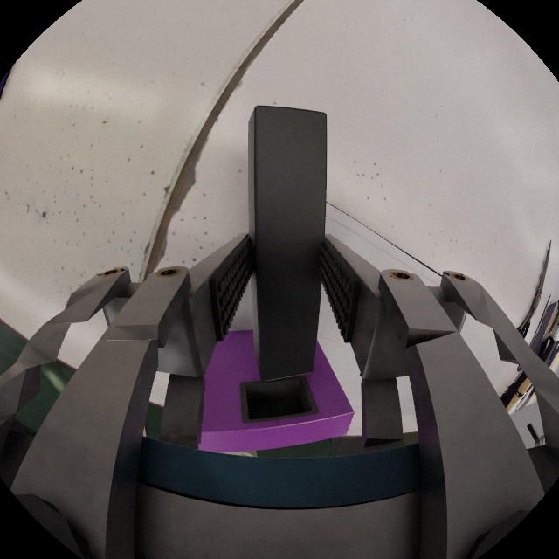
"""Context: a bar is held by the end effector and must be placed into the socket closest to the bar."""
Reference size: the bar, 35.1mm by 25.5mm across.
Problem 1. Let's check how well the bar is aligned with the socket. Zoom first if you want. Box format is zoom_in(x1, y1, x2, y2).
zoom_in(90, 190, 410, 510)
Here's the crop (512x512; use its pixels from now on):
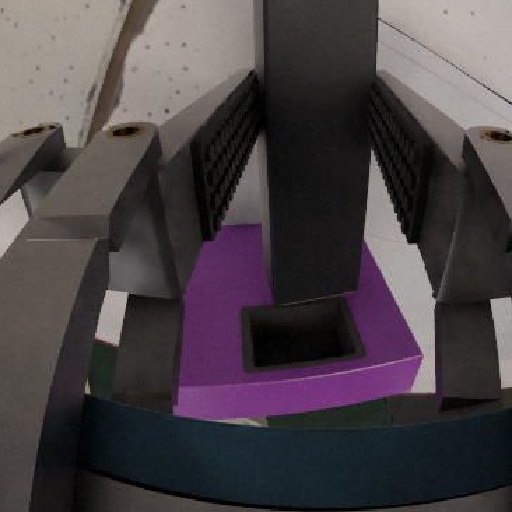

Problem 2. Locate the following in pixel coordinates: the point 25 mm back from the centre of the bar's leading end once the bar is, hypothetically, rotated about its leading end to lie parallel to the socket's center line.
[309, 233]

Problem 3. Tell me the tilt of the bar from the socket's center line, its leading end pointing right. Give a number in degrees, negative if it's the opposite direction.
-1

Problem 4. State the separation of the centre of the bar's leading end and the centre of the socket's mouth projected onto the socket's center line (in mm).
12.6

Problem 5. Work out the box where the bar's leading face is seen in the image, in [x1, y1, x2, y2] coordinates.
[263, 256, 358, 307]

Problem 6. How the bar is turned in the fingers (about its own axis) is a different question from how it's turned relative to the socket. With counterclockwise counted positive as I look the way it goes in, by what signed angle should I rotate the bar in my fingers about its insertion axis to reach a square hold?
-16°

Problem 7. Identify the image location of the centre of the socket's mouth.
[299, 332]

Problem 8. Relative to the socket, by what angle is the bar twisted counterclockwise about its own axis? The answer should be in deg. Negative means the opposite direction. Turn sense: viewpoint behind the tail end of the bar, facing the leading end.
+5

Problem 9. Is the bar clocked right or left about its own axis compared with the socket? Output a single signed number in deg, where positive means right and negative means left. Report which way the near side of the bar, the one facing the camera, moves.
+5

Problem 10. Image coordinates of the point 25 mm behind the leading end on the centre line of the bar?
[310, 232]

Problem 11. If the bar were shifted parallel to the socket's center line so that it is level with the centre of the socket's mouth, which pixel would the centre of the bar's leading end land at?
[309, 300]

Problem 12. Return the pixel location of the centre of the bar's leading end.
[309, 280]

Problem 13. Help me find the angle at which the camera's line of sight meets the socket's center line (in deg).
40

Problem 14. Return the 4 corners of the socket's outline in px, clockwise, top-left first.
[248, 311], [338, 300], [357, 353], [253, 367]

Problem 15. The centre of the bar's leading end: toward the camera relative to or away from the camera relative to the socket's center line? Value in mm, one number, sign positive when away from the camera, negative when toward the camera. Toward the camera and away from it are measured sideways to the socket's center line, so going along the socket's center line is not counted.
+18.9

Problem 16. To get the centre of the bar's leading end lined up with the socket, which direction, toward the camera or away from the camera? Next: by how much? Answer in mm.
18.9 mm toward

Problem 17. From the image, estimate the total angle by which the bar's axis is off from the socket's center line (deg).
1
